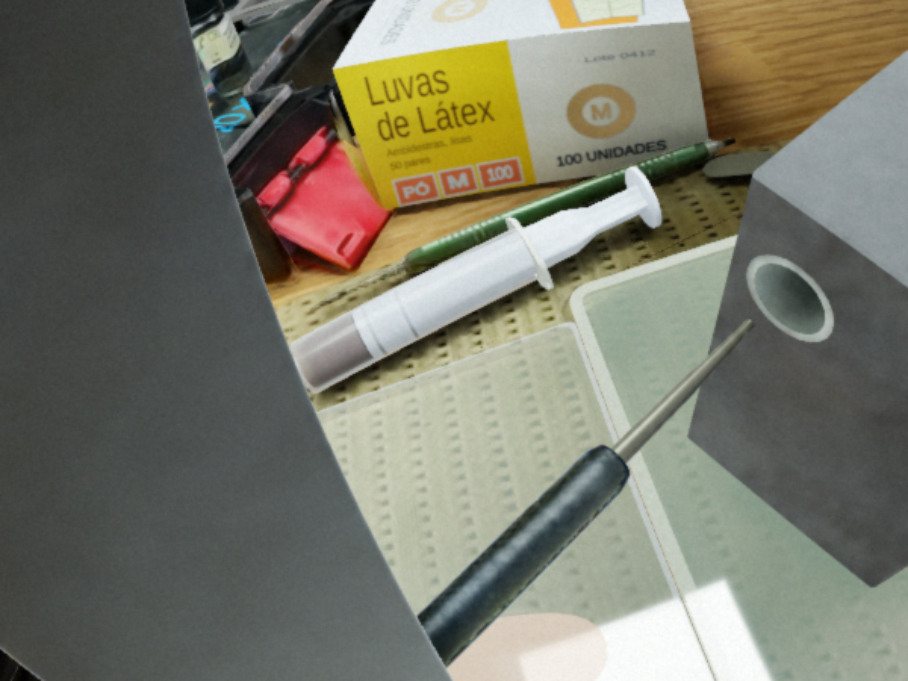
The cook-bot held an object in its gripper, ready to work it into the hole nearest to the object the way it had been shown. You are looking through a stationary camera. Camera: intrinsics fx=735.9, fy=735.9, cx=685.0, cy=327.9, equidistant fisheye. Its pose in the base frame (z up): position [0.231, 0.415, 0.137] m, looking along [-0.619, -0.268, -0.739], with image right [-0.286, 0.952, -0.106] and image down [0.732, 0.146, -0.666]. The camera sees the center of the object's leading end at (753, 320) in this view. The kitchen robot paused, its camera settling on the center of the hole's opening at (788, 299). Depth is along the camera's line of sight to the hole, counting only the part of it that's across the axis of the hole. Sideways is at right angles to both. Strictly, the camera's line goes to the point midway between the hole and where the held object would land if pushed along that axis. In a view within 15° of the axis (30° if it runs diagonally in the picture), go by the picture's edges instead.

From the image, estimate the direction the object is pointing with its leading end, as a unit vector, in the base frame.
[-0.91, 0.41, 0.02]

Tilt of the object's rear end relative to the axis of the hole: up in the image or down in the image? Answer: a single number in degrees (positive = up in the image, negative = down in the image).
-1

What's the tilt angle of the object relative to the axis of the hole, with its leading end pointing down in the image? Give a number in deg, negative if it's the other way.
-1

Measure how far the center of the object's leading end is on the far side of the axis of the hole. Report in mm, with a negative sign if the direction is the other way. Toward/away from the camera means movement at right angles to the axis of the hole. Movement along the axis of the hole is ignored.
+4.4

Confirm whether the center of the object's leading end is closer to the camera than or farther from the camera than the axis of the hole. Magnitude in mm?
4.4 mm farther

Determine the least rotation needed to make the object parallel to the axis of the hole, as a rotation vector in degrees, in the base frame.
[0, -1, 0]

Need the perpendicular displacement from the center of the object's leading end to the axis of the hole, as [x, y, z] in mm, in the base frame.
[1.4, 3.0, 3.2]

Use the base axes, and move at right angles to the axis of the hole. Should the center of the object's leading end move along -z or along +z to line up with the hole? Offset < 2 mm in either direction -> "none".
+z

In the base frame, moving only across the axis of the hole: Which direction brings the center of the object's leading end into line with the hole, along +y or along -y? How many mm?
3.0 mm +y

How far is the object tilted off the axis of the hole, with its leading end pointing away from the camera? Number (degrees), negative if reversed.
-1

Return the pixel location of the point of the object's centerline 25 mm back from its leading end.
(612, 461)

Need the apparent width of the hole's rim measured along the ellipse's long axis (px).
88

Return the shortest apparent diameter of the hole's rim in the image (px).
49

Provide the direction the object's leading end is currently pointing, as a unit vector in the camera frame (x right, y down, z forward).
[0.65, -0.62, 0.44]

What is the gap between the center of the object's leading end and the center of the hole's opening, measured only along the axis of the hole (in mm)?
2.9

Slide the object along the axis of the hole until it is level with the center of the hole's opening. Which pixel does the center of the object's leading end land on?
(767, 306)

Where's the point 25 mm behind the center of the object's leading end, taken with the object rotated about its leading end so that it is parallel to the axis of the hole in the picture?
(611, 458)
